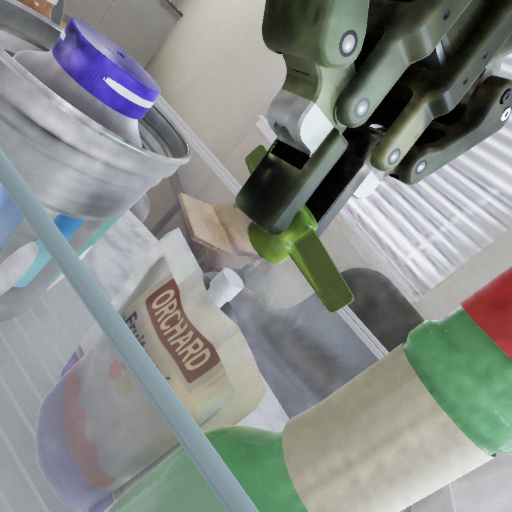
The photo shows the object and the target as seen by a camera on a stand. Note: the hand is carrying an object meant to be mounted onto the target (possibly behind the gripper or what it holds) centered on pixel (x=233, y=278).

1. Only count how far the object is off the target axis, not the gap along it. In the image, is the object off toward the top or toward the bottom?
Top

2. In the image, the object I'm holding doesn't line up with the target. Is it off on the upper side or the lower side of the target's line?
upper

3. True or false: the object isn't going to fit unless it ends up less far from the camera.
True

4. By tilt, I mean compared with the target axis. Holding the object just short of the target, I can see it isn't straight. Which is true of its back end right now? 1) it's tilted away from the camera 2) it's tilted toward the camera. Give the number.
2

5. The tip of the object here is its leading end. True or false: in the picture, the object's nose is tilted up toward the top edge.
True

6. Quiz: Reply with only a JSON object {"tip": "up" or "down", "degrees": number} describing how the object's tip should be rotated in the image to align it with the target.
{"tip": "down", "degrees": 7}
